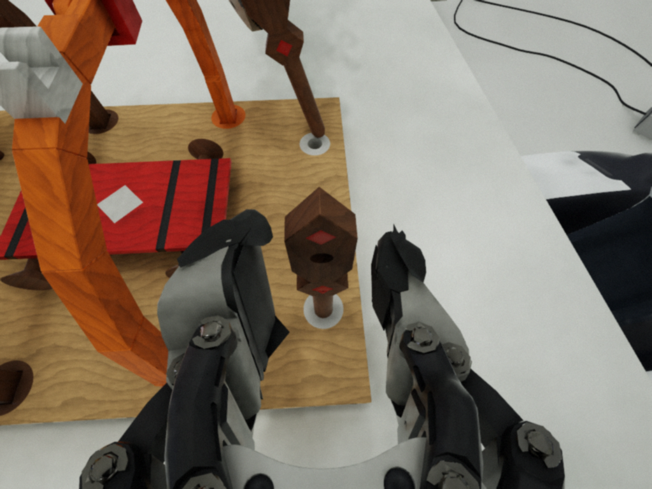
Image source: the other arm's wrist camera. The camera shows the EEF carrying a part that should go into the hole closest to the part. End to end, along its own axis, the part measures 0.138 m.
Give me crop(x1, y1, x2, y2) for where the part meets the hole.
crop(280, 70, 380, 170)
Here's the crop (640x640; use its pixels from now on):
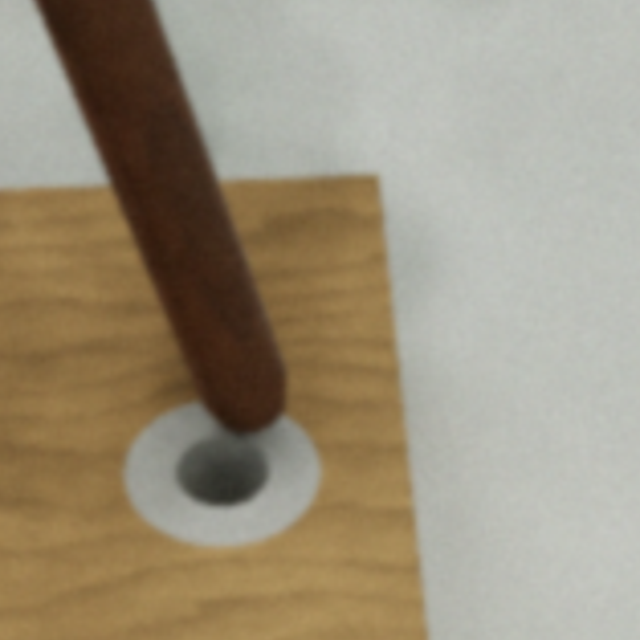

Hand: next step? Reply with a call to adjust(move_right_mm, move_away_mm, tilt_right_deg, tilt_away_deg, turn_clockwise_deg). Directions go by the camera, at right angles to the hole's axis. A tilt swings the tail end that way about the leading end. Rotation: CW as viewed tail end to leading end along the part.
adjust(-4.0, -6.7, 15, 0, 0)

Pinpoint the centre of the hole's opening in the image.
[222, 471]

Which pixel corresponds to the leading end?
[252, 408]

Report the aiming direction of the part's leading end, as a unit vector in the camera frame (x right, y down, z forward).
[0.26, 0.43, 0.86]

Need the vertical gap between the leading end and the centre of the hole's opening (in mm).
3.4

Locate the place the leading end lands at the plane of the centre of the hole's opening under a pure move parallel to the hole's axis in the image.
[253, 429]

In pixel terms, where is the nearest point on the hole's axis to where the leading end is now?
[221, 450]
